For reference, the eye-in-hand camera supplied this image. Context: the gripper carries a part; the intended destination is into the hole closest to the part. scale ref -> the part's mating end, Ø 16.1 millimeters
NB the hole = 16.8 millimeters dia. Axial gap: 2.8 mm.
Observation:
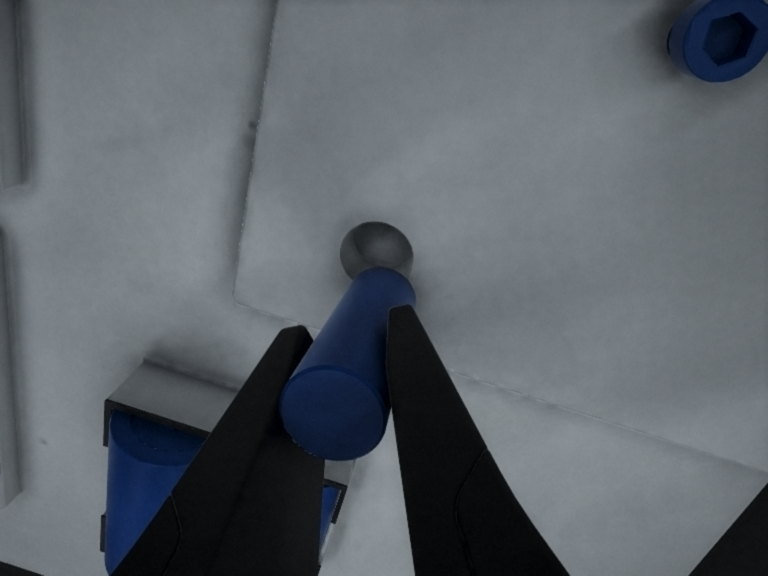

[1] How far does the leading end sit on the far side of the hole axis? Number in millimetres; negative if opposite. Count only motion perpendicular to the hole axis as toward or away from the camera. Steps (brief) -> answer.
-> Leading end at (381, 299), hole at (376, 257)
Gap along the axis ≈ 2.8 mm
Pushed straight in, it lands at (383, 294)
Its miss has a component of 32.0 px to the far side
Scale that way ≈ 3.87 px/mm
Offset = 32.0 / 3.87 = 8.3 mm
Final answer: 8.3
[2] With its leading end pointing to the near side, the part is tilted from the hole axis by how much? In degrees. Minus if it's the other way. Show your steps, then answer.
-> Leading end at (381, 299)
30 mm back along its center line: (358, 356)
If it were straight, that would be at (355, 374)
The difference has a component of 16.3 px to the near side
At about 4.54 px/mm, that's 16.3 / 4.54 = 3.6 mm
Its back end leans asin(3.6 / 30) = 7° that way, so its leading end points to the far side
Final answer: -7
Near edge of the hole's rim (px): (388, 224)
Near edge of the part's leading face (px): (394, 268)
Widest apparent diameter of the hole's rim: 74 px
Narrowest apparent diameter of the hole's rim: 67 px
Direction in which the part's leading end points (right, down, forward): [0.14, -0.32, 0.94]
